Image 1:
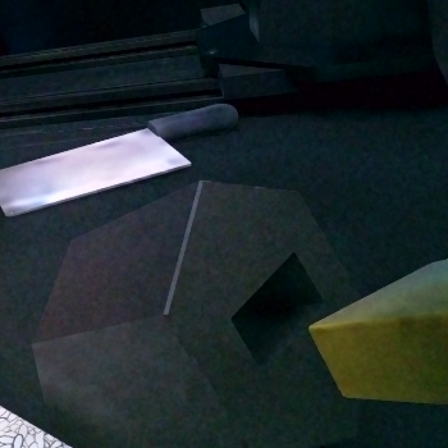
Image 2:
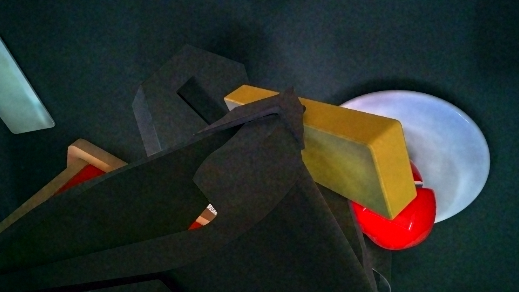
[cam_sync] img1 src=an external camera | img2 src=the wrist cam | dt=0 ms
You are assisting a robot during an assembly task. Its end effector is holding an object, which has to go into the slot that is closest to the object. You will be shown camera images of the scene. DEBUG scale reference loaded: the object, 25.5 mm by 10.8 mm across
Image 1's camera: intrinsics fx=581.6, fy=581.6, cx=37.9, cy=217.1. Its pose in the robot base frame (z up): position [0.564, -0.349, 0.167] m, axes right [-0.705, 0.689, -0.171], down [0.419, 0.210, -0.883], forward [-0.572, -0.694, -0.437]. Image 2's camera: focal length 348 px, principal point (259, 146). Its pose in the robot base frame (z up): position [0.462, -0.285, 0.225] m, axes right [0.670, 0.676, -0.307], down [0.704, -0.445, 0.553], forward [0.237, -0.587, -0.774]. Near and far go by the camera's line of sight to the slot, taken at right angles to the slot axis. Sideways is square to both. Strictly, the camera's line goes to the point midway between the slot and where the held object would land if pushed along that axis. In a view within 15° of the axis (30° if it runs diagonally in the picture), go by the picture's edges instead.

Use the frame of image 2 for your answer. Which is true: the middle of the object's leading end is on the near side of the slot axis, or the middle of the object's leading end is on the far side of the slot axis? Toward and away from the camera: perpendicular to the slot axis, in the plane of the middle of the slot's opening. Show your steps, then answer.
Image 2: leading end at (245, 116), slot at (205, 104)
Image 1: leading end at (387, 327), slot at (280, 309)
Let g be the gap along the axis, d the offset away from image 2's camera, and s the offset downward in image 2
s ≈ 13.7 mm
In image 2 it looks 10.7 mm out along the axis: 0.34 g + 0.94 d - 0.11 s = 10.7
In image 1 it looks 13.9 mm out along the axis: 0.8 g + 0.09 d - 0.59 s = 13.9
Solving: g = 27.1 mm, d = 3.2 mm
Answer: far side
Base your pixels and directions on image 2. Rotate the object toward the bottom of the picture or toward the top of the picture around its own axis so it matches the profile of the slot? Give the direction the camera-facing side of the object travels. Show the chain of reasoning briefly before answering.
Across its leading end, its midline runs from (235, 123) to (255, 109)
Matched to the slot, that would run from (236, 125) to (254, 107)
So it's rolled about 11° toward the top of the picture
Answer: down
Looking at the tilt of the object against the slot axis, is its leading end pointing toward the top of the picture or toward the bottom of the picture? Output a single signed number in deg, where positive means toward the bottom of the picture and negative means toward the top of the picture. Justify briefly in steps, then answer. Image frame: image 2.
Leading end at (245, 116)
50 mm back along its center line: (324, 146)
If it were straight, that would be at (309, 88)
The difference has a component of 59.2 px toward the bottom of the picture
At about 3.28 px/mm, that's 59.2 / 3.28 = 18.0 mm
Its back end leans asin(18.0 / 50) = 21° that way, so its leading end points toward the top of the picture
Answer: -21
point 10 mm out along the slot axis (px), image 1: (324, 301)
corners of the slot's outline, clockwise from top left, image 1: (294, 251), (324, 301), (264, 375), (230, 318)
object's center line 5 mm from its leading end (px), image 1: (413, 324)
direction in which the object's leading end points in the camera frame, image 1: [-0.15, 0.25, 0.96]
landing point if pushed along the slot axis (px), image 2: (224, 125)
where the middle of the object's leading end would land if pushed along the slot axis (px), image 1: (244, 346)
